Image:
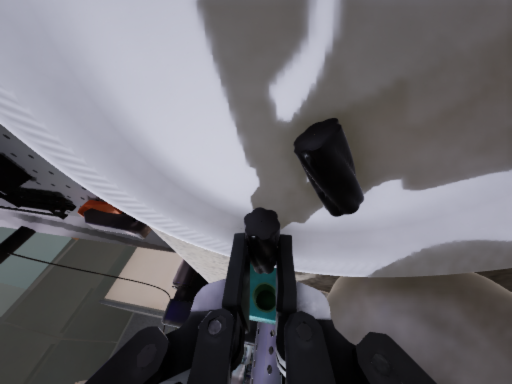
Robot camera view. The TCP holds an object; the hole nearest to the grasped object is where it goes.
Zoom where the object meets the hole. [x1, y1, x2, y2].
[210, 210, 350, 350]
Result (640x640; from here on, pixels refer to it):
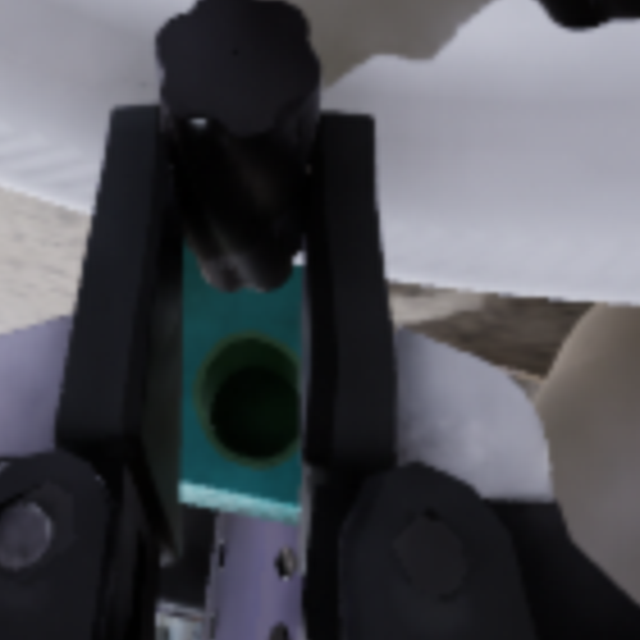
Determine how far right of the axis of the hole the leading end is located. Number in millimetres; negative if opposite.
0.9
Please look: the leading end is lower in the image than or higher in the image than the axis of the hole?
higher
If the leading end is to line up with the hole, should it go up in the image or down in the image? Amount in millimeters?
9.6 mm down
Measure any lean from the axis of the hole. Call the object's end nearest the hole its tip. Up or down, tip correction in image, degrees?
Up 1.6°
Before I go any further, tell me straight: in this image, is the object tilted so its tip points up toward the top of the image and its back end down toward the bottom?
No
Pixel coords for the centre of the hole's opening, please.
(254, 396)
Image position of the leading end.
(244, 235)
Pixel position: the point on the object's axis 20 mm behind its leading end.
(237, 162)
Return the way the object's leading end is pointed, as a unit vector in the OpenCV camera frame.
[0.07, 0.69, 0.72]
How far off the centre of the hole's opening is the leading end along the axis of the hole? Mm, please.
Hard to tell from nearly end-on: roughly 40 to 56 mm. A side view would settle it.
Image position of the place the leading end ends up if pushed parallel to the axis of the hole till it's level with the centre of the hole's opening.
(257, 330)
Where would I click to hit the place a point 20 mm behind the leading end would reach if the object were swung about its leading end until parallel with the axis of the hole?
(235, 167)
